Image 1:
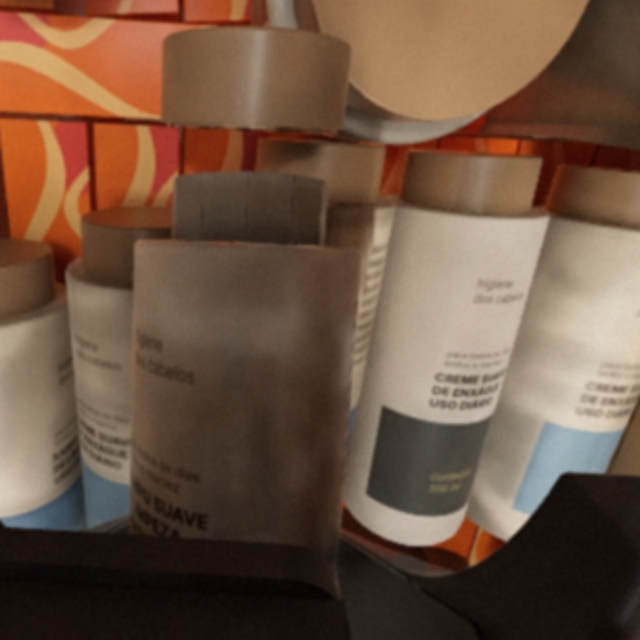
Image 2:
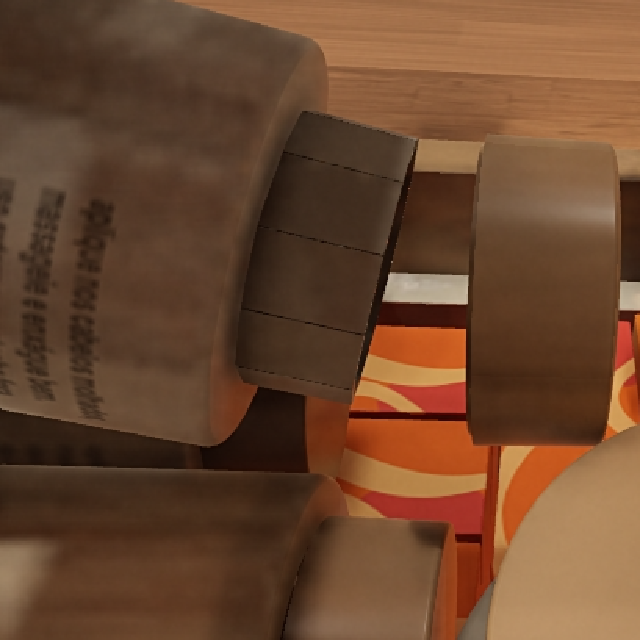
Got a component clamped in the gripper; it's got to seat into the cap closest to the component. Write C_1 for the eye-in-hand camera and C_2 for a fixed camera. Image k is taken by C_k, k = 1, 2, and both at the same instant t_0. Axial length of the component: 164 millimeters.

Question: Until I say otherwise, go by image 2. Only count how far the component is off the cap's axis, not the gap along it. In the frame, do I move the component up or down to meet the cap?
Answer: down
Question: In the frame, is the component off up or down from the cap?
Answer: up
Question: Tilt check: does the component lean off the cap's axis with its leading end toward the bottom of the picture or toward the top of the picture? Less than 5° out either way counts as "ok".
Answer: down
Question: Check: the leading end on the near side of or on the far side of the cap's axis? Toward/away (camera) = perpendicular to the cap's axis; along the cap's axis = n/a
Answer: near side
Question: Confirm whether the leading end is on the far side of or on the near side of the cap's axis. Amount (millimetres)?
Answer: near side, 1.8 mm
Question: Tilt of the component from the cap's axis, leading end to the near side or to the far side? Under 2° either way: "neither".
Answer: far side
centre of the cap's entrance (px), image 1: (251, 129)
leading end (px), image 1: (249, 182)
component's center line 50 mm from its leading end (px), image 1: (240, 370)
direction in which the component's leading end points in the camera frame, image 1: [0.04, -0.99, -0.12]
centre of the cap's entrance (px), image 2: (477, 288)
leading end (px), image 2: (387, 269)
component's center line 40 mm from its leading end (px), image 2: (94, 202)
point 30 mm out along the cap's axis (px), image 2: (269, 280)
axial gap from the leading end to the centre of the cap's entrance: 13.0 mm
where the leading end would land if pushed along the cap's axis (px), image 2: (477, 273)
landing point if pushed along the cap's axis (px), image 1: (253, 129)
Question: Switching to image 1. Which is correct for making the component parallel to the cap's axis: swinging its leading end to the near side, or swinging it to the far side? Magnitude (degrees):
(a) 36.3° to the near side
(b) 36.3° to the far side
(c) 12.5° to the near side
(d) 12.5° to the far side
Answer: c
